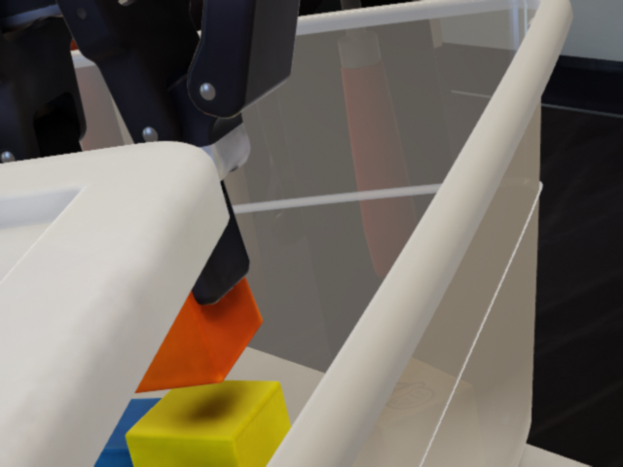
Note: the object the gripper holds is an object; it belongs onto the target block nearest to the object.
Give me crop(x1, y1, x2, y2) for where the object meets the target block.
crop(100, 217, 350, 467)
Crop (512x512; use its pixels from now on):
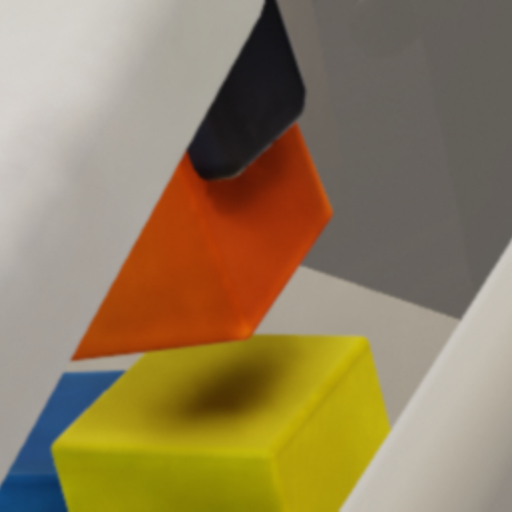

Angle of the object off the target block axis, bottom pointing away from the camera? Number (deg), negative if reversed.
1

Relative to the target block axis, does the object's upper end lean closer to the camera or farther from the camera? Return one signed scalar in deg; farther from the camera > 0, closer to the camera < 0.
-1

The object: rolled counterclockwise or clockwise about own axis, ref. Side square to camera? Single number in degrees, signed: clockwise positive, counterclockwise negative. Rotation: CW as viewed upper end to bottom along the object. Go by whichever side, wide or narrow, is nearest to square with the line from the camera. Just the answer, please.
32

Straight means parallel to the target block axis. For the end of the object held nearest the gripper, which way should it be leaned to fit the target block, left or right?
right

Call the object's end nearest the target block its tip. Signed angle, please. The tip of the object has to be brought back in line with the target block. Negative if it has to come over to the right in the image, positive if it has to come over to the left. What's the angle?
7°

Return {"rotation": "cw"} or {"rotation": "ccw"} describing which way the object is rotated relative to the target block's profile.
{"rotation": "ccw"}

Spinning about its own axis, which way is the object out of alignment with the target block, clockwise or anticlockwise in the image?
It's out anticlockwise.

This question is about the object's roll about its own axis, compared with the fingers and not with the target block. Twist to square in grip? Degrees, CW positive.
+5°

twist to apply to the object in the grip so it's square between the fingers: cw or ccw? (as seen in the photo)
cw
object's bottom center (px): (192,289)
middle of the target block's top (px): (212,385)
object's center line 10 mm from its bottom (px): (164,218)
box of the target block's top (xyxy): [46, 328, 373, 448]
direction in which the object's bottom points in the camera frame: [0.31, 0.88, 0.36]
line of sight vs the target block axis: 65 degrees
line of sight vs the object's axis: 66 degrees
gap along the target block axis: 13.0 mm
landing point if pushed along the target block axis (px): (214,385)
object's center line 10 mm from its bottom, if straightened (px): (174,215)
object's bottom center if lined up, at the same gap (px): (189,290)
